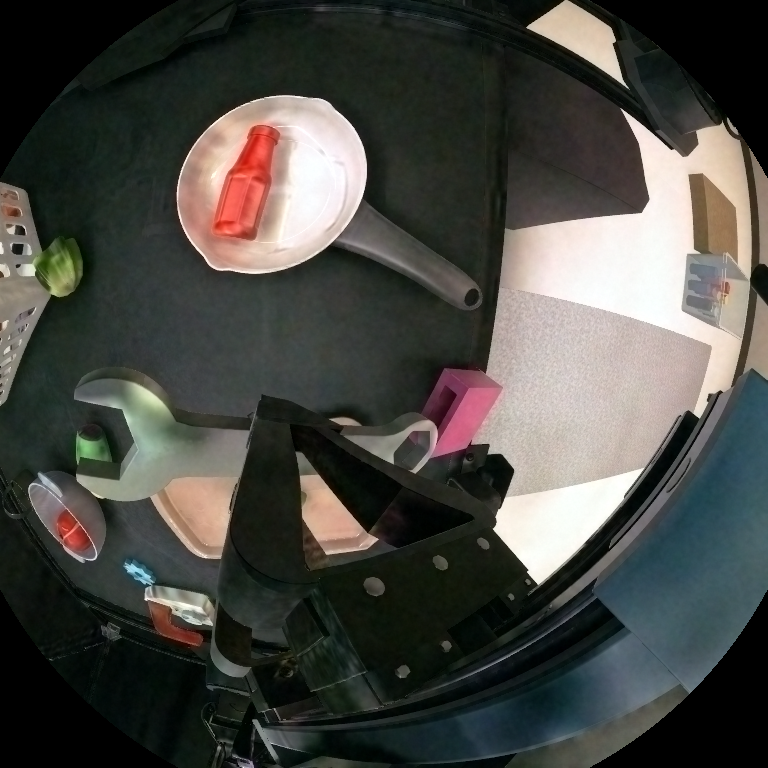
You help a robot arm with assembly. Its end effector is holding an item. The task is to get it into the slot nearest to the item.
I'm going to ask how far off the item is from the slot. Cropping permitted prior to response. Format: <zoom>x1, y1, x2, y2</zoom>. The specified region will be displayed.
<zoom>160, 280, 560, 680</zoom>
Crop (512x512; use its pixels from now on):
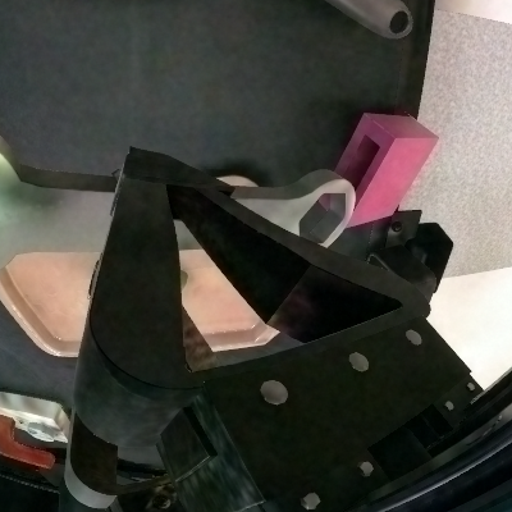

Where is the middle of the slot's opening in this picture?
(354,173)

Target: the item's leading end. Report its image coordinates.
(343,212)

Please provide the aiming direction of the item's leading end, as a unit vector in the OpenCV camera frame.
[0.71, 0.13, 0.69]

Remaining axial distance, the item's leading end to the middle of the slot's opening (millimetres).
11.7 mm

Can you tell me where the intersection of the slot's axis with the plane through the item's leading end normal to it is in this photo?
(338,175)

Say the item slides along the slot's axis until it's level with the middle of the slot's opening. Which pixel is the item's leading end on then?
(359,209)

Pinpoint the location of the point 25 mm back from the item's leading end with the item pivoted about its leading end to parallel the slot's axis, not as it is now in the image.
(302,221)

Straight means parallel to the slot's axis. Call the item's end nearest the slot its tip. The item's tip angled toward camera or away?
away

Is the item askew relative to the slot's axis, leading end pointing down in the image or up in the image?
down

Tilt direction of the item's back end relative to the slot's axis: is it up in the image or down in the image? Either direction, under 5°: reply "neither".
up

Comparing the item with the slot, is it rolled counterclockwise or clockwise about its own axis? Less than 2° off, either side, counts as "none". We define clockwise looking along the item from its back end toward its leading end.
counterclockwise

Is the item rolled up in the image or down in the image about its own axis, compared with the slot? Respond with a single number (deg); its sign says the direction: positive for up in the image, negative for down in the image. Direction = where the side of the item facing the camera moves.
11

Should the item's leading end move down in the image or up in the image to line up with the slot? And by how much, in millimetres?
16.8 mm up

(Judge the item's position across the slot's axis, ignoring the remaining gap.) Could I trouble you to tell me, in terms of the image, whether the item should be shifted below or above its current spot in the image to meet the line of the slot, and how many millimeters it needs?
Above, 16.8 mm

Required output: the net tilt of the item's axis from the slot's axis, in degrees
8
